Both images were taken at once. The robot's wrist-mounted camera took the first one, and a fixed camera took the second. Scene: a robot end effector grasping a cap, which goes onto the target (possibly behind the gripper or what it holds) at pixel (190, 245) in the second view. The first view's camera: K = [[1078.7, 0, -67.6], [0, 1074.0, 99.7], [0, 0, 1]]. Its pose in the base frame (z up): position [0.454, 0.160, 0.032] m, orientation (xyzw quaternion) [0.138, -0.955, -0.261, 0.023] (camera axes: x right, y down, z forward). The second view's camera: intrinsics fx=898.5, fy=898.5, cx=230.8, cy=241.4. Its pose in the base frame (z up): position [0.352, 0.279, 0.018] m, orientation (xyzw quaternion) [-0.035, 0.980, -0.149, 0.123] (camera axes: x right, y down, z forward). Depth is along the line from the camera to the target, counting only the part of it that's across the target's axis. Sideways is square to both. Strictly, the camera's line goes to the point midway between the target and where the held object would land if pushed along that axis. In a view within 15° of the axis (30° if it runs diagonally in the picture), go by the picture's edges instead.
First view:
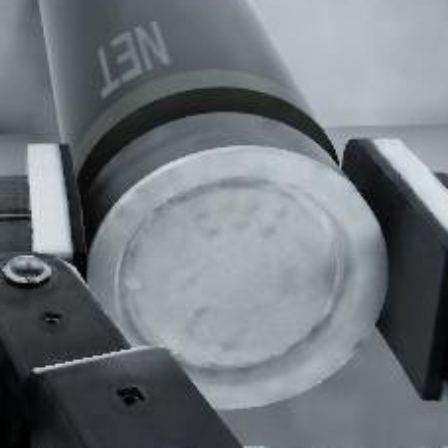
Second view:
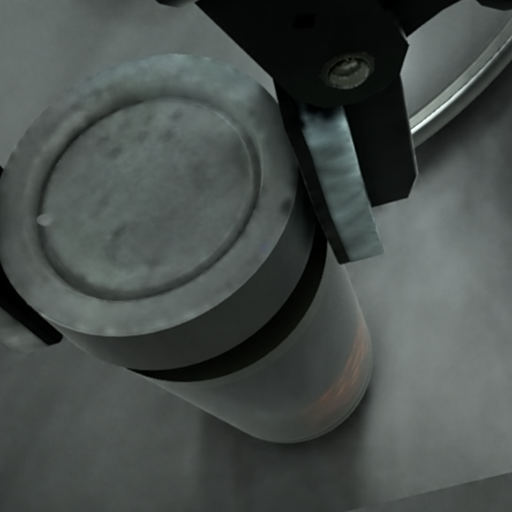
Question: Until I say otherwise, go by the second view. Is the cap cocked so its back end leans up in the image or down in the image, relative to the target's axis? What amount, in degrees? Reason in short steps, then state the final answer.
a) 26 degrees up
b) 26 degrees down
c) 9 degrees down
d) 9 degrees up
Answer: Leading end at (170, 229)
10 mm back along its center line: (145, 194)
If it were straight, that would be at (147, 205)
The difference has a component of 11.7 px up in the image
At about 7.31 px/mm, that's 11.7 / 7.31 = 1.6 mm
Its back end leans asin(1.6 / 10) = 9° that way, so its leading end points down in the image
So: d
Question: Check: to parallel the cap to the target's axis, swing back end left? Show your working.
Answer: Leading end at (170, 229)
10 mm back along its center line: (145, 194)
If it were straight, that would be at (147, 205)
The difference has a component of 2.7 px left
At about 7.46 px/mm, that's 2.7 / 7.46 = 0.4 mm
Its back end leans asin(0.4 / 10) = 2° that way, so its leading end points right
So: no
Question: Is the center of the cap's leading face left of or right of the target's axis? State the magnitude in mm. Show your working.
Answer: Leading end at (170, 229), target at (190, 245)
Gap along the axis ≈ 9.2 mm
Pushed straight on, it lands at (188, 249)
Its miss has a component of 2.1 px left
Scale that way ≈ 6.54 px/mm
Offset = 2.1 / 6.54 = 0.3 mm
So: 0.3 mm left
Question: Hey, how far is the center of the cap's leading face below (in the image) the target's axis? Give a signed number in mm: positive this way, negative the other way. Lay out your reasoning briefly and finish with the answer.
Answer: Leading end at (170, 229), target at (190, 245)
Gap along the axis ≈ 9.2 mm
Pushed straight on, it lands at (188, 249)
Its miss has a component of 3.7 px down in the image
Scale that way ≈ 6.46 px/mm
Offset = 3.7 / 6.46 = 0.6 mm
So: 0.6
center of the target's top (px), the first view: (206, 201)
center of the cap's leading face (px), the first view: (214, 240)
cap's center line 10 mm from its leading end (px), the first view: (229, 275)
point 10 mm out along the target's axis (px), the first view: (219, 241)
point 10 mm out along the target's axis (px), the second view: (170, 223)
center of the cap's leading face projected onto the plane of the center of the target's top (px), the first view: (202, 204)
